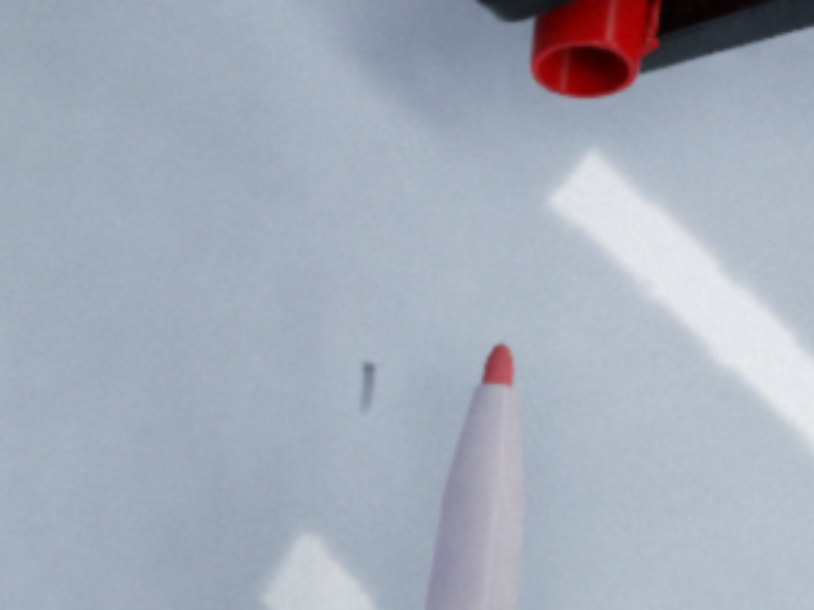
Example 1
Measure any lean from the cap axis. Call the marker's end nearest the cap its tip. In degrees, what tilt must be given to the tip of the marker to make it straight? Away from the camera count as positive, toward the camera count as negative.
+4°
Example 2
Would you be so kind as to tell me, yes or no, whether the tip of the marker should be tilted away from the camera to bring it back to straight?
Yes
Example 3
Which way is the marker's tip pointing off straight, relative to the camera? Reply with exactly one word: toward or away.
toward
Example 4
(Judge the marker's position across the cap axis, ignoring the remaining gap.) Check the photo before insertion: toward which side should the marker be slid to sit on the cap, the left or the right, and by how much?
The right, 4.9 mm
